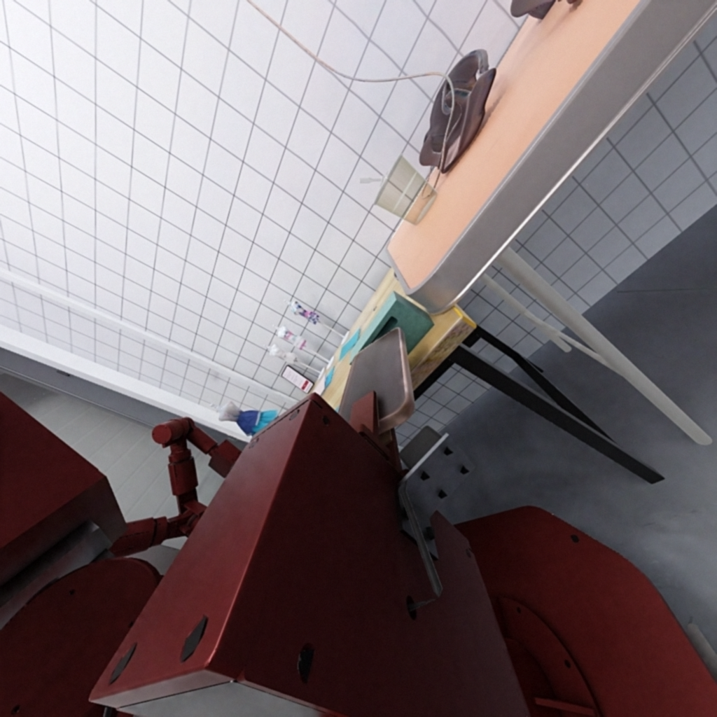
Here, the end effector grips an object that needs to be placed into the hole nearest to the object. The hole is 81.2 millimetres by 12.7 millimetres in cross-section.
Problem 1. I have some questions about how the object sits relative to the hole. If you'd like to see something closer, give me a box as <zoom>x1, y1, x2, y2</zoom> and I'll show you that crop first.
<zoom>330, 290, 470, 430</zoom>
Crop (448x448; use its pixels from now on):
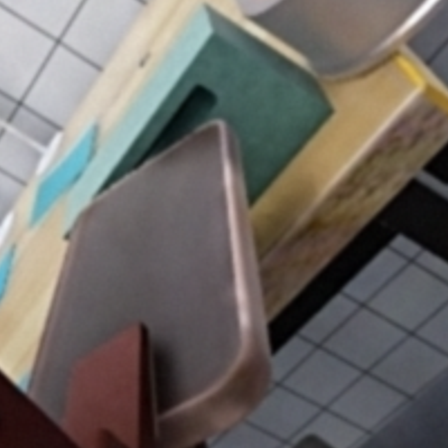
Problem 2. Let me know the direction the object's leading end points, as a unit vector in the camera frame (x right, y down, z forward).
[0.12, -0.48, 0.87]
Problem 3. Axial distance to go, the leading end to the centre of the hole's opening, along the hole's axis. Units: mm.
15.7 mm
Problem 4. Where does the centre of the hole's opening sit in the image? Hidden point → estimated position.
(155, 161)
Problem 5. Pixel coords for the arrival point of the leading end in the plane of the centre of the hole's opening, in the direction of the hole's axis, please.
(152, 155)
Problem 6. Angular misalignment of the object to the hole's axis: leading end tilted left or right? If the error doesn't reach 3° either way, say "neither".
Right
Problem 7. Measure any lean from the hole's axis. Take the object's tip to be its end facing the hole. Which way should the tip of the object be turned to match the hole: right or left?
Left
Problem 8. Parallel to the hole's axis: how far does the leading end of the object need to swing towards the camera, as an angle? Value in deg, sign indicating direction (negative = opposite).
4
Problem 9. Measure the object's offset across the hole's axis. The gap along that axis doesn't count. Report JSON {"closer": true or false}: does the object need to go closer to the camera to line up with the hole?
{"closer": false}
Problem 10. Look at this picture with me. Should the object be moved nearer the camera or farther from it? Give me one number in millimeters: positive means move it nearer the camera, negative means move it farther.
-3.2 mm
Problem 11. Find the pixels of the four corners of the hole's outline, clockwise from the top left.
(197, 82), (221, 97), (118, 230), (96, 218)
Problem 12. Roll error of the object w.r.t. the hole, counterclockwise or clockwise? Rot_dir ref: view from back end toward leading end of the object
Clockwise
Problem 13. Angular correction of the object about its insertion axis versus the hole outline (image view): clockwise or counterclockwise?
counterclockwise
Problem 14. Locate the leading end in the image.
(153, 171)
